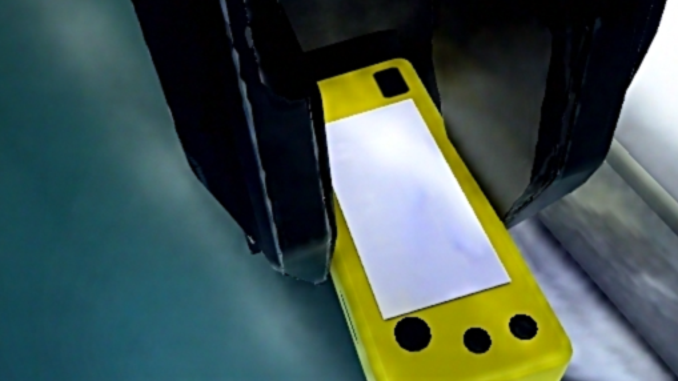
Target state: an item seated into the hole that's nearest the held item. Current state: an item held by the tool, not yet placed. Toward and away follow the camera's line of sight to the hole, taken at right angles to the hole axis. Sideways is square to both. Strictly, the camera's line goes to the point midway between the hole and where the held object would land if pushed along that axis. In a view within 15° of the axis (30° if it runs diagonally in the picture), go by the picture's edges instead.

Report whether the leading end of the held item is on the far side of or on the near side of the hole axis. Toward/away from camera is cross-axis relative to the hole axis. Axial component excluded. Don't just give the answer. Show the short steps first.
Leading end at [344, 106], hole at [332, 92]
Gap along the axis ≈ 2.4 mm
Pushed straight in, it lands at [341, 98]
Its miss has a component of 9.3 px to the far side
Scale that way ≈ 3.61 px/mm
Offset = 9.3 / 3.61 = 2.6 mm
So: far side

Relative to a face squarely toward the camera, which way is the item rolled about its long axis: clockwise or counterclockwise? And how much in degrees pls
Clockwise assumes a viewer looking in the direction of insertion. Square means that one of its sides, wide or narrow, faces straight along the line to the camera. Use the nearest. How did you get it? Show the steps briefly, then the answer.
Across its leading end, its midline runs from [284, 124] to [405, 88]
Square to the camera, that would run from [287, 131] to [404, 79]
So it's rolled about 11° clockwise
So: clockwise, 11°

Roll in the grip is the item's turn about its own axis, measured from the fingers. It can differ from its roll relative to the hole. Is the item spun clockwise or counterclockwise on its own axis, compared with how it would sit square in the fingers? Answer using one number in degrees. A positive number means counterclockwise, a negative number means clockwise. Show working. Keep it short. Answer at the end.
Across its leading end, its midline runs from [284, 124] to [405, 88]
Square in the fingers, that would run from [283, 122] to [405, 90]
So it's rolled about 2° counterclockwise
So: 2

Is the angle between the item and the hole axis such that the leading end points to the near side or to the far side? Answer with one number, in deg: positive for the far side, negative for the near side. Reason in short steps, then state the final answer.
If it were straight, the item would be seen about 45° from end-on
It's seen about 49° from end-on
Its back end leans 49 - 45 = 4° to the far side, so its leading end points to the near side
So: -4

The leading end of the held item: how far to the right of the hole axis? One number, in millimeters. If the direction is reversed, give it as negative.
1.0

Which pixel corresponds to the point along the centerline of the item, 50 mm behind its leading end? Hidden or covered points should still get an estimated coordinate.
[447, 338]

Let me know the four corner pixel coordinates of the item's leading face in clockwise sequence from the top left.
[276, 90], [405, 51], [406, 120], [291, 154]

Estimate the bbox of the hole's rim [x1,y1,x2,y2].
[253, 25, 402, 152]

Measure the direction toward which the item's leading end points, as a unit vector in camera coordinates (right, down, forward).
[-0.22, -0.73, 0.65]

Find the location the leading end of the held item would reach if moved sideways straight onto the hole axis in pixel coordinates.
[336, 100]
